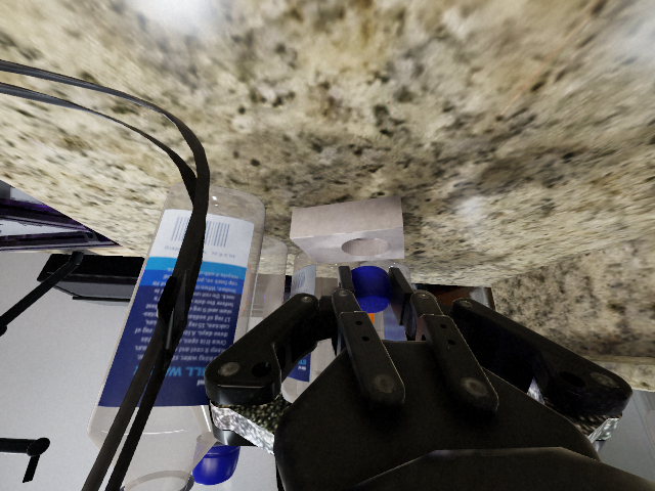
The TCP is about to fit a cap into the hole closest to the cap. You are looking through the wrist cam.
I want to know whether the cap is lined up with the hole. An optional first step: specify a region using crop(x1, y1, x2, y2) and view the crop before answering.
crop(290, 190, 420, 320)
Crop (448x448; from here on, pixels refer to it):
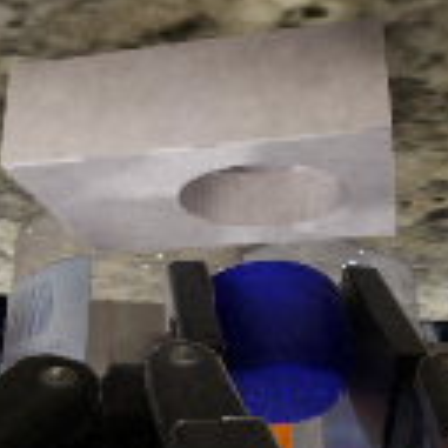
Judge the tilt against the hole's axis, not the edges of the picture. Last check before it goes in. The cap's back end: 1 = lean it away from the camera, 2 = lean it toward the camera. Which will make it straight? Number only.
1
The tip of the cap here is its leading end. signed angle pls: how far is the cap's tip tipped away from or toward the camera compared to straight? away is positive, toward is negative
+18°
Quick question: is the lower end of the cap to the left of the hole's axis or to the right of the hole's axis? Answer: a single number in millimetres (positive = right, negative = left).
0.1
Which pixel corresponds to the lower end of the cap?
(265, 299)
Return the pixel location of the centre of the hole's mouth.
(262, 198)
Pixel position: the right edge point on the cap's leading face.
(340, 294)
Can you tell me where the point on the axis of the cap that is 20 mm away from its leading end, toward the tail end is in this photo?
(274, 387)
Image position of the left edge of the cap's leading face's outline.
(192, 303)
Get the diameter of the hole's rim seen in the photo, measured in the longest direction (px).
172 px
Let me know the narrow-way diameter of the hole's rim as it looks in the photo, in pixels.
64 px
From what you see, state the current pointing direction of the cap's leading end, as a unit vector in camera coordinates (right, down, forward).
[0.02, -0.76, 0.65]
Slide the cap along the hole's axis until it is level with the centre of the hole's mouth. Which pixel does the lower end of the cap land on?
(263, 201)
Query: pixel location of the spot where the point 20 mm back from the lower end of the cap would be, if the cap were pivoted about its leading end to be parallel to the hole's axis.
(268, 397)
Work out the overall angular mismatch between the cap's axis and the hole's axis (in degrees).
18°
